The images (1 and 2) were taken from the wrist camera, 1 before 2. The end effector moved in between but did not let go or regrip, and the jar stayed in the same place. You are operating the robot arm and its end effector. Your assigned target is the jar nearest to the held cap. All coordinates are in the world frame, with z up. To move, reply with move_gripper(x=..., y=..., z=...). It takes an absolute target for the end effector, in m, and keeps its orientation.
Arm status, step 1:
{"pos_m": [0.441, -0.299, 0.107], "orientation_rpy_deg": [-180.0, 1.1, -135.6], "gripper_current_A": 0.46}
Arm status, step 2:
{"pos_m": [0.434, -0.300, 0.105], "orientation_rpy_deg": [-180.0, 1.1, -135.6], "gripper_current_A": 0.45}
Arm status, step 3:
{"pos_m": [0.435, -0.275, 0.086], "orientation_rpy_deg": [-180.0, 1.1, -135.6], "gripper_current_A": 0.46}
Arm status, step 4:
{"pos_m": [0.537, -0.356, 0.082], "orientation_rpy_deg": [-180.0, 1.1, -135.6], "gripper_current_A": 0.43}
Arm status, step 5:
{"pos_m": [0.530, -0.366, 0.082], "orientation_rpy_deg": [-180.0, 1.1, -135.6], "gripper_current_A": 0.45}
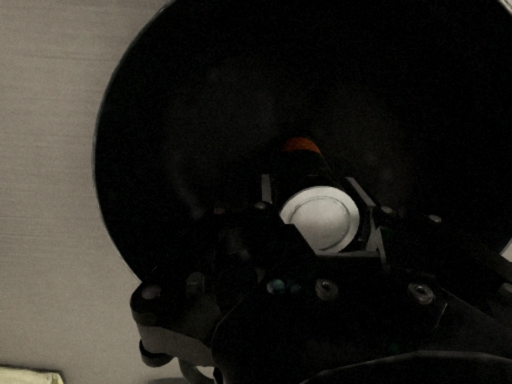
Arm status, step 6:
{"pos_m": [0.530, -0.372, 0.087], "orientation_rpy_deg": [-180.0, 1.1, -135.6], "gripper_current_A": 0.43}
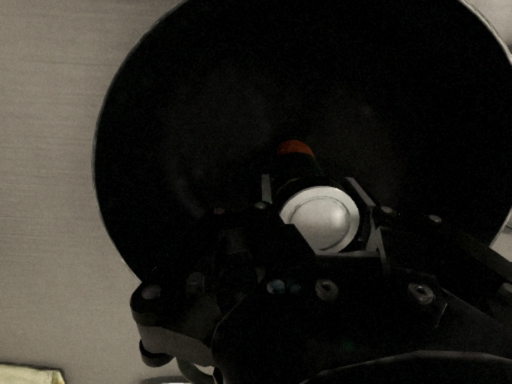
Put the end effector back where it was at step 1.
move_gripper(x=0.441, y=-0.299, z=0.107)
